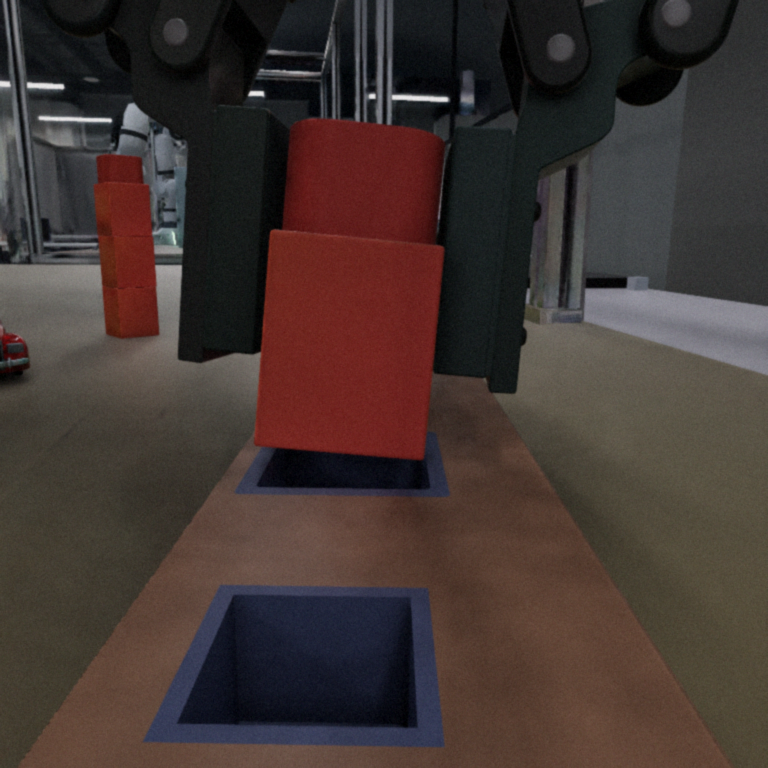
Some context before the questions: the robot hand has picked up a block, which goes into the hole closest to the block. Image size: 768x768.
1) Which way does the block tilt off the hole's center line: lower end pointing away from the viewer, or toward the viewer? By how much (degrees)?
6.5° toward

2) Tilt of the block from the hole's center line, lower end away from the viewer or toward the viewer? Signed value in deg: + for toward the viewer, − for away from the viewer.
6.5

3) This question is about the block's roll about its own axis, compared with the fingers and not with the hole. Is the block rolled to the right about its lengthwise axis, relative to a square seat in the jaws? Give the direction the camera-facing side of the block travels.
yes

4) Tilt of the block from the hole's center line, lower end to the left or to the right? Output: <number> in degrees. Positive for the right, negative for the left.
-5.1

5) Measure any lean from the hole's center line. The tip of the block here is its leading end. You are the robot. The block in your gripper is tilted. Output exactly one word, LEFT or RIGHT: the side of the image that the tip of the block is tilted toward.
LEFT

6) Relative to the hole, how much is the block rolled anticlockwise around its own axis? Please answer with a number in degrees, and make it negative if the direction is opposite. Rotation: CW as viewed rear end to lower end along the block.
1.8
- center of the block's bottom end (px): (342, 437)
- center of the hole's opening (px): (348, 458)
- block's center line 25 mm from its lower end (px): (353, 315)
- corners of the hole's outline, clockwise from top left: (284, 434), (422, 436), (430, 489), (255, 487)
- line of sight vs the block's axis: 79.2°
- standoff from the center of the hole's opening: 5.0 mm
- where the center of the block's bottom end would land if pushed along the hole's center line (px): (342, 460)
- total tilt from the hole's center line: 8.3°
